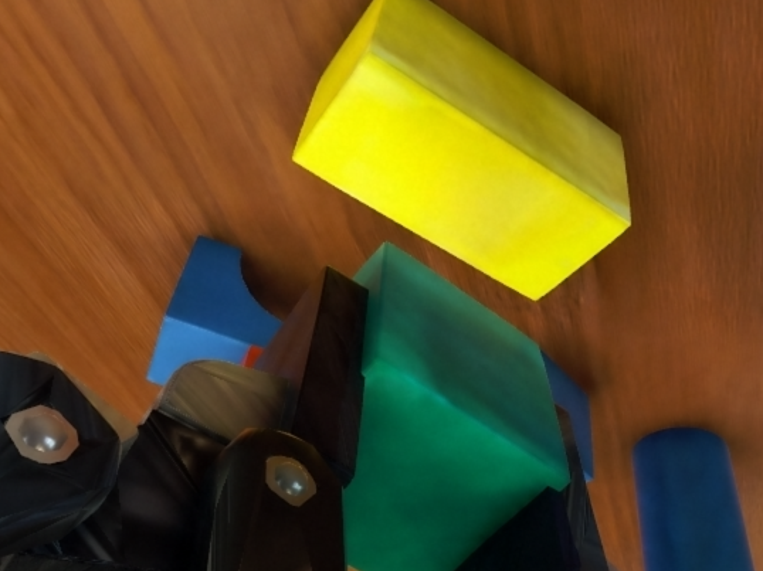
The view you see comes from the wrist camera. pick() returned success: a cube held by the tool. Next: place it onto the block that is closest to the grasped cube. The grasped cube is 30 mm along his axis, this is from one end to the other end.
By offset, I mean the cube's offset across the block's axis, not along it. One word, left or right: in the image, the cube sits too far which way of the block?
left

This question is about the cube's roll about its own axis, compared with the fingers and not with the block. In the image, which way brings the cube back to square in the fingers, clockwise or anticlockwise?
anticlockwise

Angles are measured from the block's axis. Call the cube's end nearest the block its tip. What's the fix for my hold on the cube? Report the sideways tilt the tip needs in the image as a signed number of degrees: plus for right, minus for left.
4.0°

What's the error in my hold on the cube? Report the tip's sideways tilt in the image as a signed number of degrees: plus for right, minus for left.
-4.0°

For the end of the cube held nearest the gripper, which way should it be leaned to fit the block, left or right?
left

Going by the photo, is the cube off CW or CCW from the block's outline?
It's off 2.5° CW.

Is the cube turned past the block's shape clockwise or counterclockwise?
clockwise

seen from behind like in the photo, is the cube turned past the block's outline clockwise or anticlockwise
clockwise

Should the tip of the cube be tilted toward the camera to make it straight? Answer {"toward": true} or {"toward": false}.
{"toward": true}
